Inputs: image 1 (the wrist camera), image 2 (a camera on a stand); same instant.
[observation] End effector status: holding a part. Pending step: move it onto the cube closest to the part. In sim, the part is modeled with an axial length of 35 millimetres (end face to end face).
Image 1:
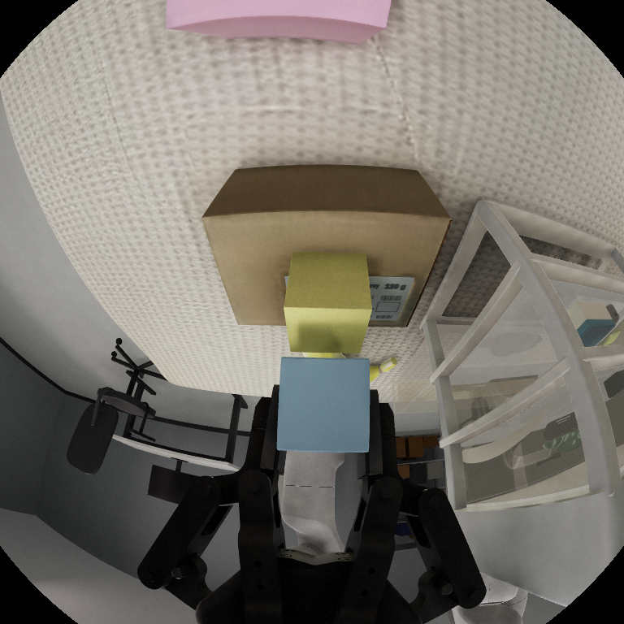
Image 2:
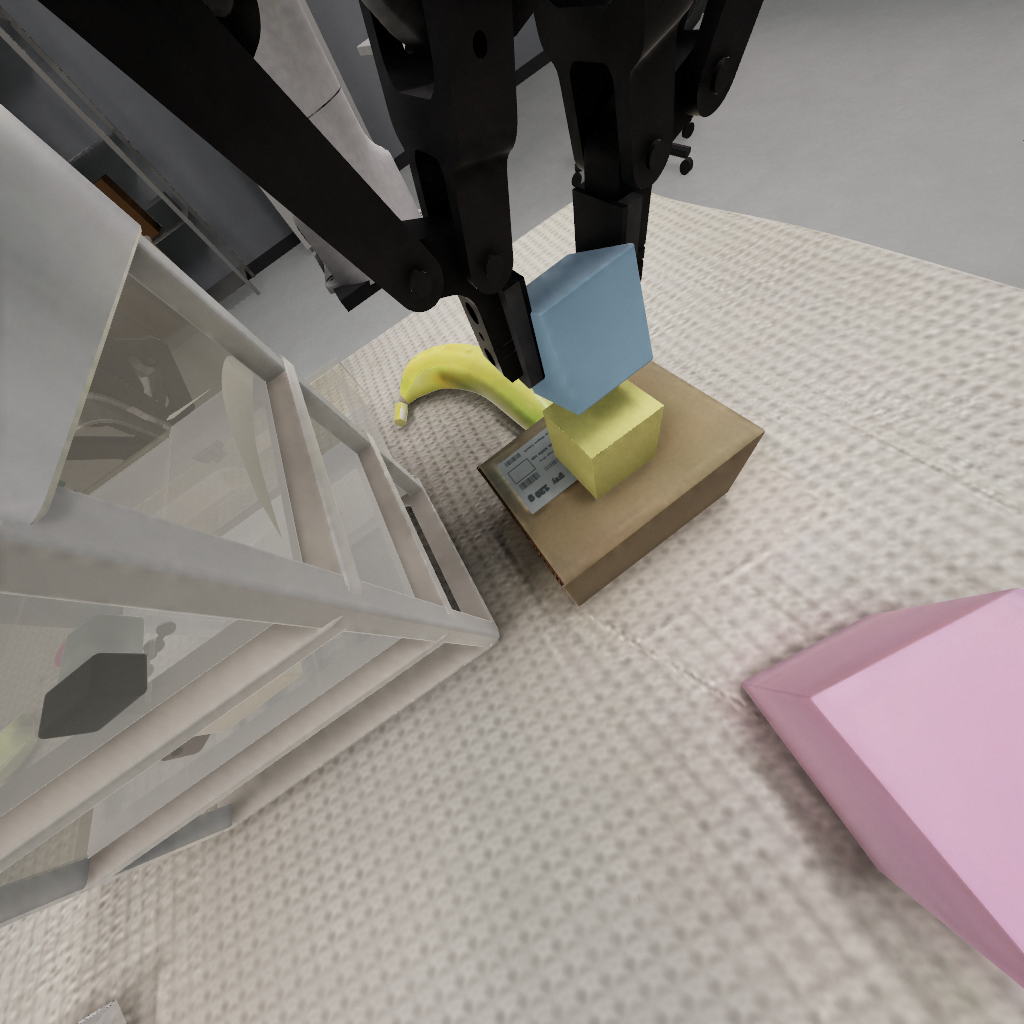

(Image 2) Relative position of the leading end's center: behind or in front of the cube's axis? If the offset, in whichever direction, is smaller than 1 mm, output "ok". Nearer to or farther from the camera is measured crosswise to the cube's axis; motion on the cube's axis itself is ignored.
Behind

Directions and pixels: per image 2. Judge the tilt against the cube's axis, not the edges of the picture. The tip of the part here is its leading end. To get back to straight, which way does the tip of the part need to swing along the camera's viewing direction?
Away from the camera

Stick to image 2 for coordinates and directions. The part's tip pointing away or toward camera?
toward

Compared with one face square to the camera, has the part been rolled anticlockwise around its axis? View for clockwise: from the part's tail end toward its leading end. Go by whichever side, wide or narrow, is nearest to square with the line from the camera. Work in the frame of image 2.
Yes
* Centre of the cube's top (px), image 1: (326, 333)
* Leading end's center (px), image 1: (325, 364)
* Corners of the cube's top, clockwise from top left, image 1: (282, 307), (372, 309), (360, 354), (289, 352)
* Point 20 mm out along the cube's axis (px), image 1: (325, 374)
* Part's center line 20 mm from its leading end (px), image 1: (324, 410)
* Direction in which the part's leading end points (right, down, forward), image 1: [0.03, -0.94, 0.34]
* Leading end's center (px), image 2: (588, 378)
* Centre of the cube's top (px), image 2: (598, 408)
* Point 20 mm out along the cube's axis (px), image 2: (595, 369)
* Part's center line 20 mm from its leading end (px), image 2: (571, 327)
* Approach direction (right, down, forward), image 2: [0.30, 0.41, 0.86]
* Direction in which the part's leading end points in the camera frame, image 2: [0.45, 0.61, 0.66]
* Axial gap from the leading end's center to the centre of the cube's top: 12.5 mm
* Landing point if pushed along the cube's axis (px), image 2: (590, 401)
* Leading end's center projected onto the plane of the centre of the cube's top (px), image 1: (325, 340)

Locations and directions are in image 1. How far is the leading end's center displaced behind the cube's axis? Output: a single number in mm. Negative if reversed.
5.4

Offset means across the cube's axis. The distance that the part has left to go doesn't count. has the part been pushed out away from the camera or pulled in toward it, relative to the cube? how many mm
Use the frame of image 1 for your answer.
pushed out away from the camera, 5.4 mm

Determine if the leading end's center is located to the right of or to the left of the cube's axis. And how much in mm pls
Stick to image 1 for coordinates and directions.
0.4 mm left
